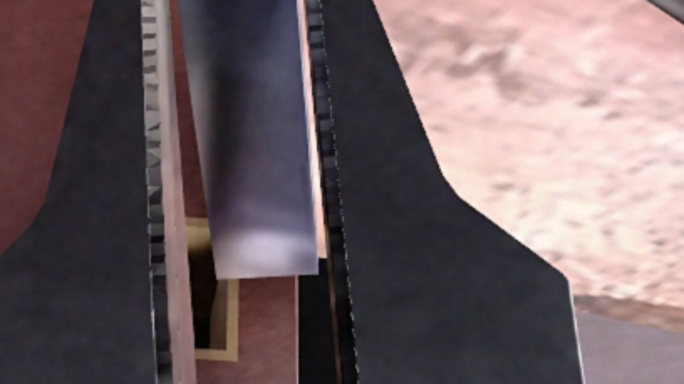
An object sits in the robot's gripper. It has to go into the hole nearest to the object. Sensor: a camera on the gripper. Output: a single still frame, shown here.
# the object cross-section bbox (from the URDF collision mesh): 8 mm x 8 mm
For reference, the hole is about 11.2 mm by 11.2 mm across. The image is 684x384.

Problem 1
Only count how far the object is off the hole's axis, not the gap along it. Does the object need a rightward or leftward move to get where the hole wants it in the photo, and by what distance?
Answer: Leftward, 7.7 mm

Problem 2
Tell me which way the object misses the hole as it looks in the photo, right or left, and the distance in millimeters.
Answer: Right, 7.7 millimeters

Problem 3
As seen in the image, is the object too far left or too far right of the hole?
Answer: Too far right

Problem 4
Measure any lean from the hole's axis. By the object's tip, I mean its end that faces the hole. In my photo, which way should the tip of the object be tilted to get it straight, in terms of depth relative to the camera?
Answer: Away from the camera

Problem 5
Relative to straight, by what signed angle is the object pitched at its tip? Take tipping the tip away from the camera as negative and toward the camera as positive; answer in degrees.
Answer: +8°

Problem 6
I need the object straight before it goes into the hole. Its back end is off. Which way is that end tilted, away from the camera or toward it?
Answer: Away from the camera.

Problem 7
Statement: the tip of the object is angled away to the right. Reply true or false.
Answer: true

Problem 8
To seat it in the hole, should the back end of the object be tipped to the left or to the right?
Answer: right

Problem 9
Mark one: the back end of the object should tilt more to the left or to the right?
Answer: right

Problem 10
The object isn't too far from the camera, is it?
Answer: Yes, it is.

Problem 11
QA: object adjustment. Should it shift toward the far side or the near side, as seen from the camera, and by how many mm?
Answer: Near side, 1.9 mm

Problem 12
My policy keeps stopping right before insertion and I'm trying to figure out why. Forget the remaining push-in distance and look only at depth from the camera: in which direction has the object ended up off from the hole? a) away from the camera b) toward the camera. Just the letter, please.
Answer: a
